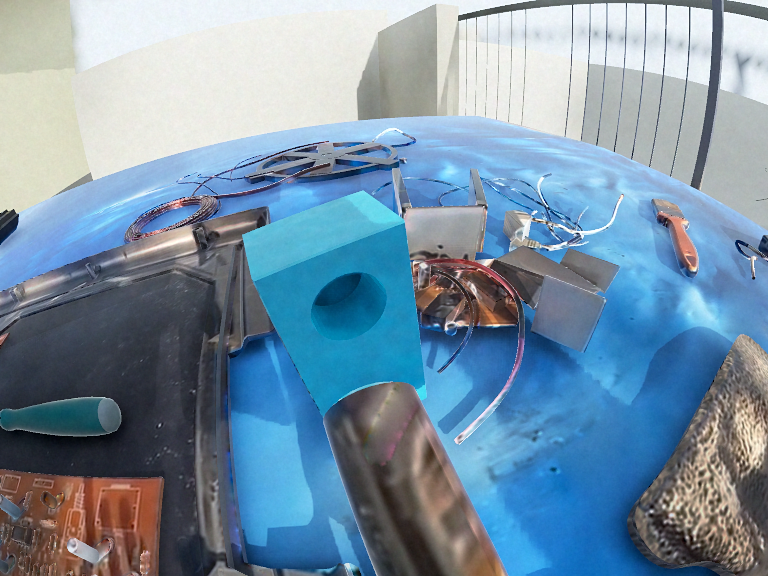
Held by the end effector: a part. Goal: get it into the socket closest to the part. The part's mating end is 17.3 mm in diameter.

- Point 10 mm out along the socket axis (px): x=366, y=332
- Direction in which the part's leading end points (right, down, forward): [-0.35, -0.67, 0.65]
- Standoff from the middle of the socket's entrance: 29.0 mm

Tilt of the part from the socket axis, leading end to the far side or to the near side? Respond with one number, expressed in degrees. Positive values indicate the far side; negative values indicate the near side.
-9

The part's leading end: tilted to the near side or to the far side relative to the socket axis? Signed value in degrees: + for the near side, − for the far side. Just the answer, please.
9
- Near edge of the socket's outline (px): x=334, y=278
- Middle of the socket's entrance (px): x=350, y=308
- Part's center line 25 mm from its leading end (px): x=423, y=534
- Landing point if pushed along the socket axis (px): x=319, y=311
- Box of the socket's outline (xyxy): [310, 272, 386, 340]

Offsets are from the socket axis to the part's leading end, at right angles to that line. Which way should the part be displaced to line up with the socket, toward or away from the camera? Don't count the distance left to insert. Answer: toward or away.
away

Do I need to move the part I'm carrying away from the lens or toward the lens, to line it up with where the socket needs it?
I need to move it away from the lens.

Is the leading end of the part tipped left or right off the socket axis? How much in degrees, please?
Right, 8 deg

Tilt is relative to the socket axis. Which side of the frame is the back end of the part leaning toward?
Left
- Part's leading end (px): x=367, y=402
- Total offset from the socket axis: 7.9 mm
